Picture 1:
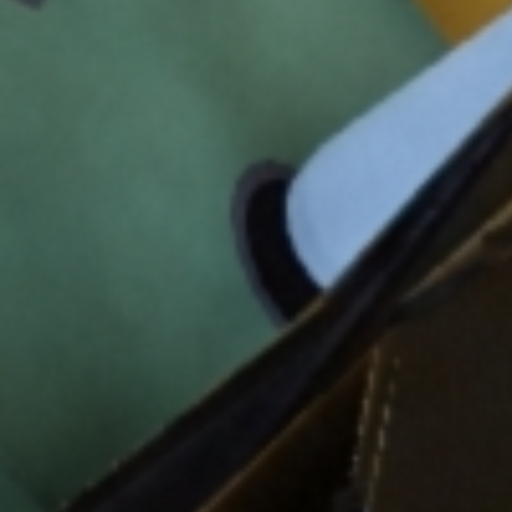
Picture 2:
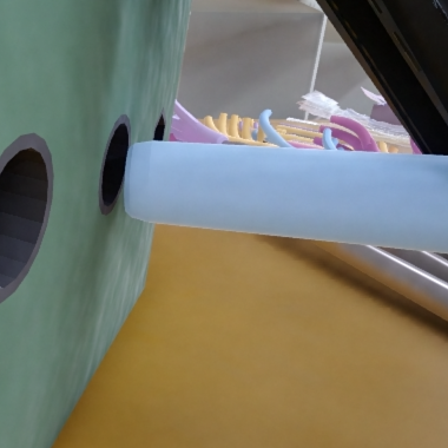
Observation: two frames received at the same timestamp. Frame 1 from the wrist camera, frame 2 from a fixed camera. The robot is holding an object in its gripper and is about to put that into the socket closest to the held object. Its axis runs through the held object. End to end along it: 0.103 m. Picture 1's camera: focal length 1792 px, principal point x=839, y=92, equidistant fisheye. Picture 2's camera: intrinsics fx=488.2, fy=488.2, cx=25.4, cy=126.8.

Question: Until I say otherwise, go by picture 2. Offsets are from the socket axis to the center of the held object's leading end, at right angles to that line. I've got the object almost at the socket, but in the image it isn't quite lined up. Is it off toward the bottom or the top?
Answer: bottom
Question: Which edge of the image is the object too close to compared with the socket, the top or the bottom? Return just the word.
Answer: bottom
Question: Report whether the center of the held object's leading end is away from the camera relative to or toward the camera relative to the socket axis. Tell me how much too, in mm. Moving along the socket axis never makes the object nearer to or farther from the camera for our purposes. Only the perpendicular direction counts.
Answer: 0.1 mm toward
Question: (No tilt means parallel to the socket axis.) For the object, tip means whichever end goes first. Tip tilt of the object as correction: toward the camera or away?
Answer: As correction, the tip should be tilted 6° away from the camera.
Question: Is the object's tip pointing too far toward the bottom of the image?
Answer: Yes
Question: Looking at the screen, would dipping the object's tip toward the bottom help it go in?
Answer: No
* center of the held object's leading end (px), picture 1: x=343, y=242
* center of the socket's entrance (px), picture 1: x=310, y=265
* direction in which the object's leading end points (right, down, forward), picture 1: [-0.78, 0.47, 0.41]
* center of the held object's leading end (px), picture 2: x=127, y=179
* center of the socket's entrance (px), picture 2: x=116, y=164
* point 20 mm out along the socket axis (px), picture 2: x=249, y=192
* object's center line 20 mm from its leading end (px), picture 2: x=265, y=190
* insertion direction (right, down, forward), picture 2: [-0.89, -0.17, 0.42]
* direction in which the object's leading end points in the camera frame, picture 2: [-0.95, -0.05, 0.30]
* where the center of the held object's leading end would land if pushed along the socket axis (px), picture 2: x=113, y=176
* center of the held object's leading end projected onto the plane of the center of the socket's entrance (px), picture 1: x=320, y=255
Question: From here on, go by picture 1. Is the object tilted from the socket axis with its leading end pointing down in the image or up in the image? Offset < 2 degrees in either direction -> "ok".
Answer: down
